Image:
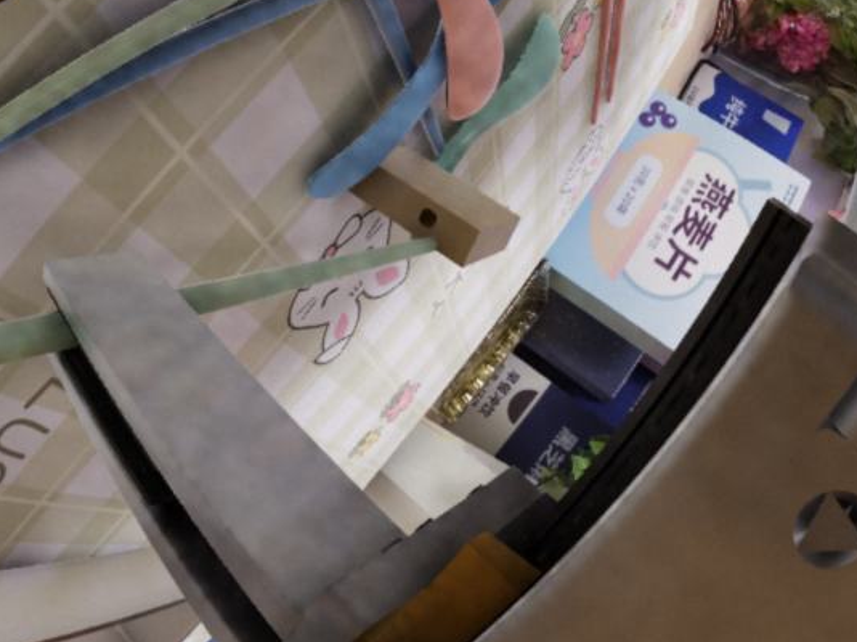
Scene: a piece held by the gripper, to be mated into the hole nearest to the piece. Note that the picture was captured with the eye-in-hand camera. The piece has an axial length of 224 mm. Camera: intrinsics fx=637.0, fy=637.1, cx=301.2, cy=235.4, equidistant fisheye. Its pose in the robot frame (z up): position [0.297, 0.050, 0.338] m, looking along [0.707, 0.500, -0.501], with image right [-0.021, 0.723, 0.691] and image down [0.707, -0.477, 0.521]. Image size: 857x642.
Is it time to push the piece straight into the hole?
No. Swing the piece's back end 3° toward the camera, pivoting on its leading end. Move the piece 9.1 mm up in the image. Then push it straight in.
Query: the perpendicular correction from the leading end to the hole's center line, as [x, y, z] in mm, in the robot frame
[-5.8, 2.6, -6.5]
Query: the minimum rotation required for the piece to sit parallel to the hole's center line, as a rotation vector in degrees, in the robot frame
[-3, 2, -1]
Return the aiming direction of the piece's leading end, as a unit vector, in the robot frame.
[0.40, 0.92, 0.06]
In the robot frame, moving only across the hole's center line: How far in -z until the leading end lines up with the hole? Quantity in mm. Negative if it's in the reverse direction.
6.5
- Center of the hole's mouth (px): (427, 218)
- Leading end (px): (431, 244)
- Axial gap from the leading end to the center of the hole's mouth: 2.3 mm
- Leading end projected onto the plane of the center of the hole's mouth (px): (435, 243)
